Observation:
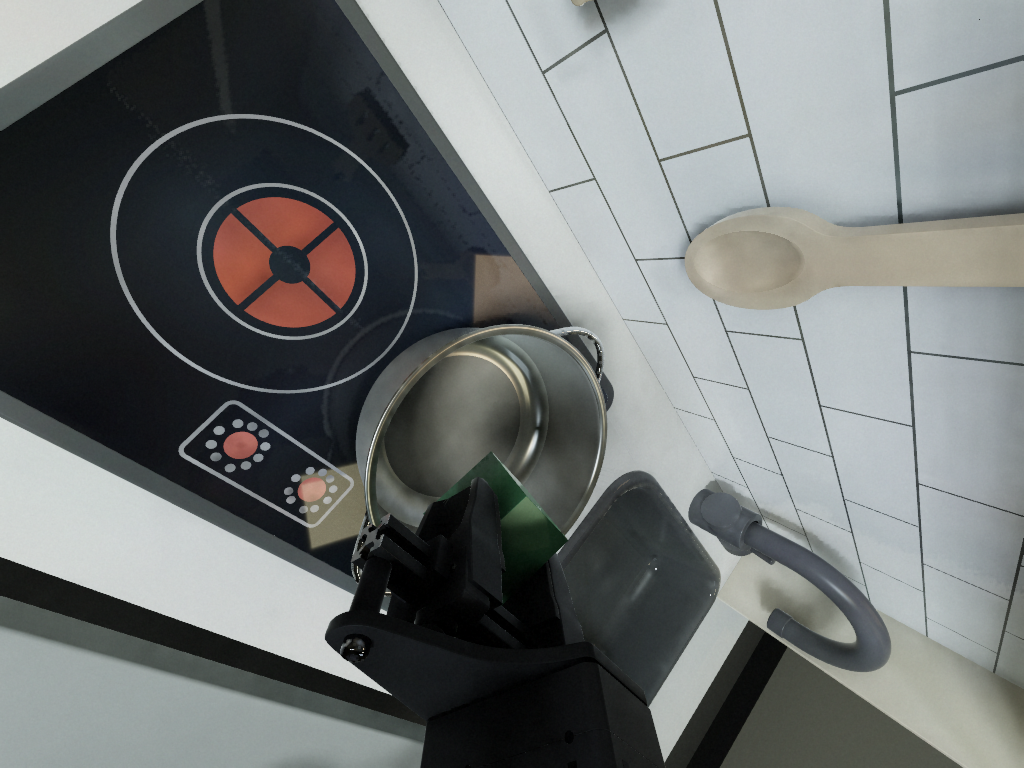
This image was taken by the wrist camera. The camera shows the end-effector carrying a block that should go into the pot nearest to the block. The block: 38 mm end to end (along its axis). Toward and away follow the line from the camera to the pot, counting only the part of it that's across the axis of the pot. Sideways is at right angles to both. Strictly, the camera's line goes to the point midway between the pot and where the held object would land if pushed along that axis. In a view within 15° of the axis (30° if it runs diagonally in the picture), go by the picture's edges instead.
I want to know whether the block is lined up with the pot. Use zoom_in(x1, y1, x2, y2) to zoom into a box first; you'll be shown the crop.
zoom_in(90, 138, 720, 768)
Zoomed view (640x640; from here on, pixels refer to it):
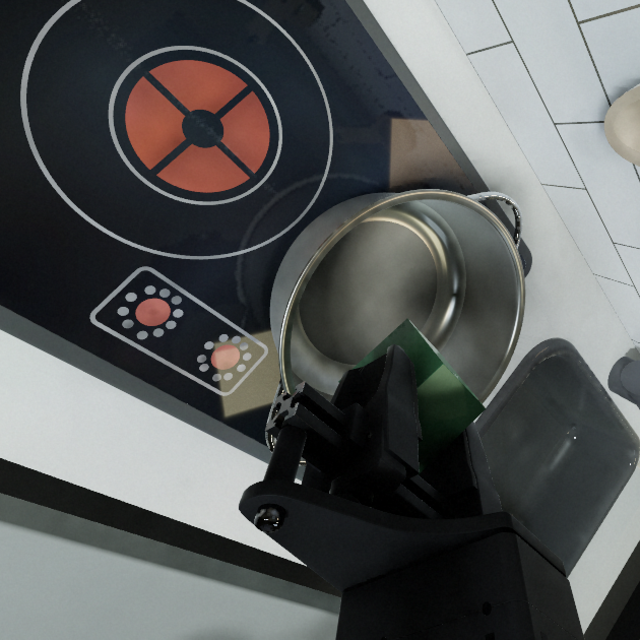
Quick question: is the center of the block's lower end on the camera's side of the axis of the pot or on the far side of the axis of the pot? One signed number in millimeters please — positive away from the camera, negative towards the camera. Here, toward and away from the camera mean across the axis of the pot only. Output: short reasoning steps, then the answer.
Leading end at [393, 368], pot at [423, 329]
Gap along the axis ≈ 6.2 mm
Pushed straight in, it lands at [386, 362]
Its miss has a component of 8.8 px towards the camera
Scale that way ≈ 1.84 px/mm
Offset = 8.8 / 1.84 = 4.8 mm
Answer: -4.8
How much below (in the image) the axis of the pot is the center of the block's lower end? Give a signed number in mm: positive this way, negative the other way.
+20.4
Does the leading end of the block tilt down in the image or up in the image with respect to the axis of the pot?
up
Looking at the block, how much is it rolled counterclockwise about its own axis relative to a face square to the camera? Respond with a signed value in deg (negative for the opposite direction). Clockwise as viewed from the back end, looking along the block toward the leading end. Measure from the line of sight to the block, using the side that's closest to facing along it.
+14
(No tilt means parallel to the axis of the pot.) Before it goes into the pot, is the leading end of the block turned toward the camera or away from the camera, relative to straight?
away
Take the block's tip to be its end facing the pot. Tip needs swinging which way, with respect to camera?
Toward the camera.
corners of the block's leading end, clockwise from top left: [338, 381], [407, 317], [444, 357], [380, 417]
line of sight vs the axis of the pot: 39°
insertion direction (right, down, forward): [-0.53, -0.21, 0.82]
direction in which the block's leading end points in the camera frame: [-0.35, -0.23, 0.91]
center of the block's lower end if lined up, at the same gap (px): [431, 335]
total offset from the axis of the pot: 20.9 mm
